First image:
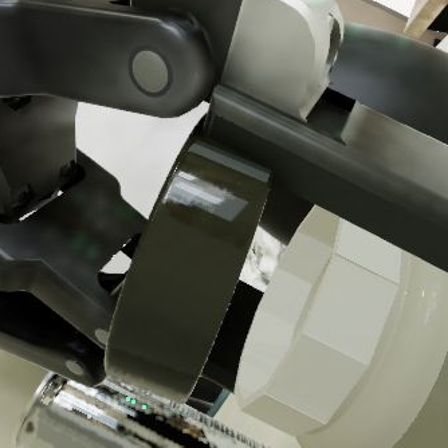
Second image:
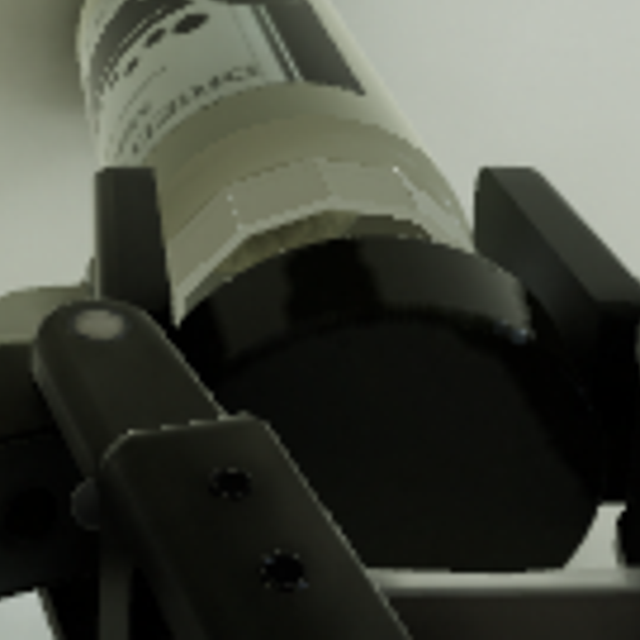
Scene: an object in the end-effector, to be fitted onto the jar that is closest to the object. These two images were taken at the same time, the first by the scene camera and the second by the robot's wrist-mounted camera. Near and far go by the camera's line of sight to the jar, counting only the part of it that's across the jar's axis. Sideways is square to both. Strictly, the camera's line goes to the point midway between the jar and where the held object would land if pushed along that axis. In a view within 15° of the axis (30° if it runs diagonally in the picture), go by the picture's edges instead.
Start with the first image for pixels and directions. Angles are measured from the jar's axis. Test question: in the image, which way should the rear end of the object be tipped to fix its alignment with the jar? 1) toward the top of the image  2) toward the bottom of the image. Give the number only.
1

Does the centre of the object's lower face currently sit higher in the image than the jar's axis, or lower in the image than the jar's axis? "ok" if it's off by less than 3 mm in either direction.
ok
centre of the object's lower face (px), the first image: (233, 262)
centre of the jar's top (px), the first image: (285, 289)
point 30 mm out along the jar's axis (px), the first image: (124, 209)
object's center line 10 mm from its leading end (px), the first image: (176, 240)
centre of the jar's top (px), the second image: (328, 351)
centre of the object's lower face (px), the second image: (355, 410)
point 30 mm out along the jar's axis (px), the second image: (411, 556)
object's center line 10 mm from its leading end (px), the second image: (375, 484)
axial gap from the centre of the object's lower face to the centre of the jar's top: 10 mm
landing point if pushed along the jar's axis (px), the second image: (332, 351)
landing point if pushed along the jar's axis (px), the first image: (286, 288)

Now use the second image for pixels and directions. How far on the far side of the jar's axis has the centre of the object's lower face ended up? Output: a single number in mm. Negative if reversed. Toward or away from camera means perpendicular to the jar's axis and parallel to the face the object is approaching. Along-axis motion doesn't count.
0
